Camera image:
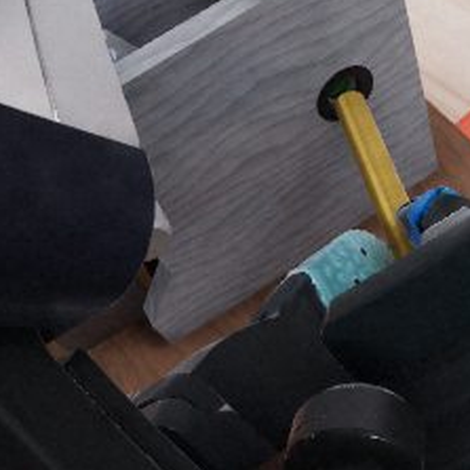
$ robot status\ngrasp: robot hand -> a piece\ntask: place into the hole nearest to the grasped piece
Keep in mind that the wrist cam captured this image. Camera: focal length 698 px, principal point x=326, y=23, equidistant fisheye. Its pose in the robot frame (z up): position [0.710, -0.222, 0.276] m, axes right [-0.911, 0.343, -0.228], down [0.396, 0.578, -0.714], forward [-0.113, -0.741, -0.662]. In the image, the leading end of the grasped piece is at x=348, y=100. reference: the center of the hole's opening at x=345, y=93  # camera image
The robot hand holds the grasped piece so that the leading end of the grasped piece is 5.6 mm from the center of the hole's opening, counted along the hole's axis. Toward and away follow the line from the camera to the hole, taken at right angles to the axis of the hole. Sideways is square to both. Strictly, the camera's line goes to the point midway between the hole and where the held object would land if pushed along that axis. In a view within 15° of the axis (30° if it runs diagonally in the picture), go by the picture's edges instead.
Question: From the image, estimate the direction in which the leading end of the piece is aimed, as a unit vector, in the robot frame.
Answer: [-0.08, -1.00, 0.01]
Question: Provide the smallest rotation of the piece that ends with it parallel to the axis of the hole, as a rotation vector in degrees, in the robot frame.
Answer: [0, 0, 15]
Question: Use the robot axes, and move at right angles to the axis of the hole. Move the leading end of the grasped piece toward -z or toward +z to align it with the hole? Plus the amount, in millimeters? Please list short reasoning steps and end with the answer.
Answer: Move to the right ≈ 0.7 mm, along [-0.94, -0.17, 0.28]
Move away from the viewer ≈ 3.8 mm, along [-0.27, -0.06, -0.96]
z: 0.7 × 0.28 + 3.8 × -0.96 = -3.5 mm
Final answer: -z, 3.5 mm
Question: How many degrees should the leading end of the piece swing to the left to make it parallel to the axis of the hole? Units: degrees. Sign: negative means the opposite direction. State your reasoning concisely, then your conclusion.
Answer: Leading end at x=348, y=100
30 mm back along its center line: x=386, y=191
If it were straight, that would be at x=416, y=174
The difference has a component of 33.2 px to the left
At about 4.33 px/mm, that's 33.2 / 4.33 = 7.7 mm
Its back end leans asin(7.7 / 30) = 15° that way, so its leading end points to the right
Final answer: 15
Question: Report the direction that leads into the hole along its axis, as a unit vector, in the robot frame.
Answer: [0.18, -0.98, 0.01]
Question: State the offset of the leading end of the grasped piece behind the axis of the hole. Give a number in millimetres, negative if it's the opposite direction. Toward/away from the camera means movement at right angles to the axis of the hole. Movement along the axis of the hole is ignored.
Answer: -3.8
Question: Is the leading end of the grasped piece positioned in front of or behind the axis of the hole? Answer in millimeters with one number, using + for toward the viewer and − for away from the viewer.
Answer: 3.8
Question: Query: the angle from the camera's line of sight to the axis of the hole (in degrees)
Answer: 51 deg
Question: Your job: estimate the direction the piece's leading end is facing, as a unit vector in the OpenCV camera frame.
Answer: [-0.27, -0.62, 0.74]
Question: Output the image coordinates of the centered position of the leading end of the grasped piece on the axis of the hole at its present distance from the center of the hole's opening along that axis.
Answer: x=356, y=105
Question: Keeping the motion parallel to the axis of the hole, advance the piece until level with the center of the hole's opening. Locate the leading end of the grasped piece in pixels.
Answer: x=337, y=88
